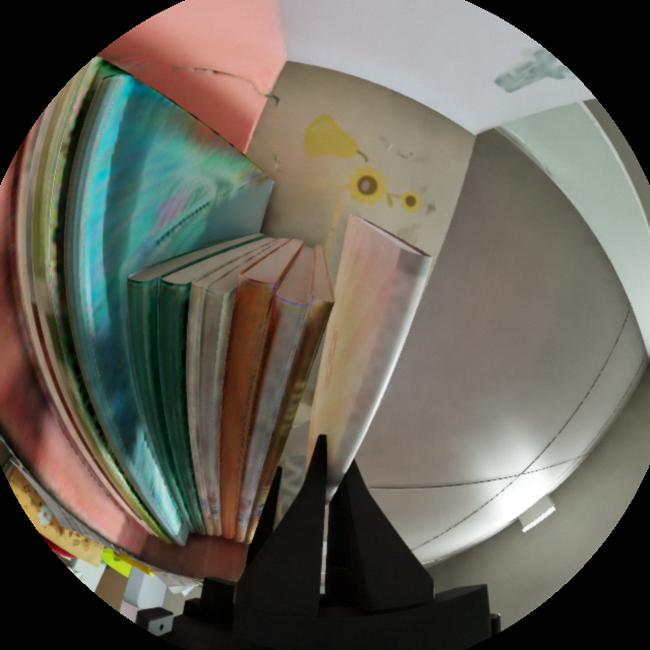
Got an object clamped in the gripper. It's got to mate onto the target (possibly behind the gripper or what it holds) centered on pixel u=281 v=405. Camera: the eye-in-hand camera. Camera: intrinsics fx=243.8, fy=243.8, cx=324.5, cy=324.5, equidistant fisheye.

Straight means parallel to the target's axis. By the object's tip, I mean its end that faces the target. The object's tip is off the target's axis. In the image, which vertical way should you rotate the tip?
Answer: Up
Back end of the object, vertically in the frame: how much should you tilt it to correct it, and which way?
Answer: 4°, down
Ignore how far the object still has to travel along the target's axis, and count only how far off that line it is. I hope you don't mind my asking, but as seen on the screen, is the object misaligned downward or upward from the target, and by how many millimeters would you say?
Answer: Upward, 18.3 mm
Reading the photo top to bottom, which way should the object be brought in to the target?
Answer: Toward the bottom
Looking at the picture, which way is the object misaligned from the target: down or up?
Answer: Up
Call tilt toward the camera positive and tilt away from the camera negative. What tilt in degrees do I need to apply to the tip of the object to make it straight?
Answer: +8°
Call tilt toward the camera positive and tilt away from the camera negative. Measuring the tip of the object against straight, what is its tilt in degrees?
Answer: -8°
